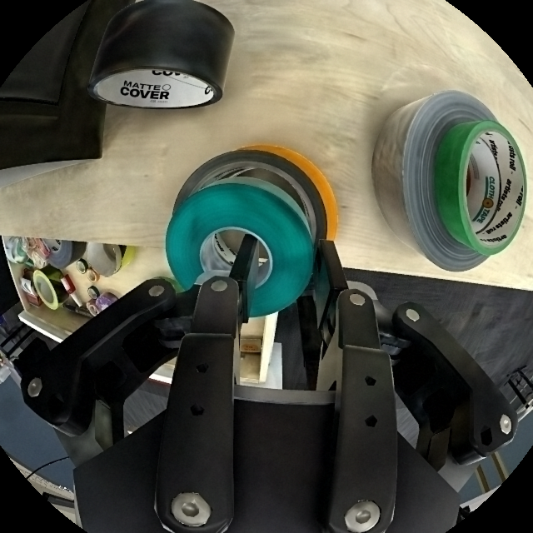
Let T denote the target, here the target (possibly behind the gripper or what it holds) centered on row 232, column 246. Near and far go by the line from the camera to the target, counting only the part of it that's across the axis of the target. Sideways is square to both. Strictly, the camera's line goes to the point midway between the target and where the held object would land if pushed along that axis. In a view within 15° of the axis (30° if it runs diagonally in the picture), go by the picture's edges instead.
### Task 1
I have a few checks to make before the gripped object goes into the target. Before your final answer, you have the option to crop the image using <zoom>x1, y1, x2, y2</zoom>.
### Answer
<zoom>130, 130, 350, 350</zoom>
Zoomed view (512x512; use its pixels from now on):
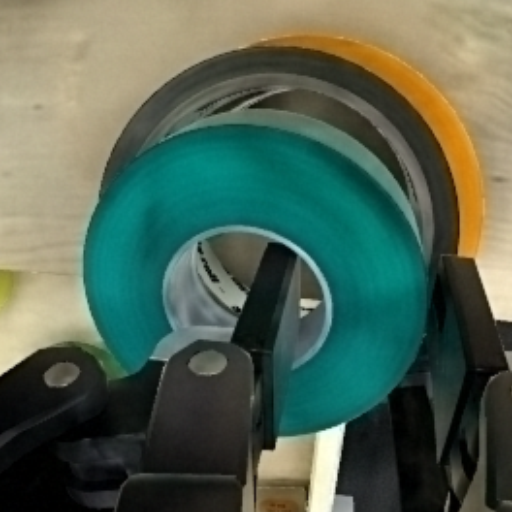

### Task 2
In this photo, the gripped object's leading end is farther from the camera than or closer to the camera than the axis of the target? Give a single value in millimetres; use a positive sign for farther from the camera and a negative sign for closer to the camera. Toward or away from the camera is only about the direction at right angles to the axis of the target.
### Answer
3.7

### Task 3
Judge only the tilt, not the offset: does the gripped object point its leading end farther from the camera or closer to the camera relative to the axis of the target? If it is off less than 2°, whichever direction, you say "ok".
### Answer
closer

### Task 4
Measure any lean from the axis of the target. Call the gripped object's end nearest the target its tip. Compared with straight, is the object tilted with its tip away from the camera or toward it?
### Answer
It's tilted with its tip toward the camera.
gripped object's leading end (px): (263, 264)
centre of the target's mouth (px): (272, 237)
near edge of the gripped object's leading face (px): (335, 126)
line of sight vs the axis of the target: 16°
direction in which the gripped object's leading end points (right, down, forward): [0.09, -0.52, 0.85]
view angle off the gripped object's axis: 28°
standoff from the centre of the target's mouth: 10.8 mm
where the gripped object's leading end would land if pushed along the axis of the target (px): (269, 252)
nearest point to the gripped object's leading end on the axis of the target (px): (266, 249)
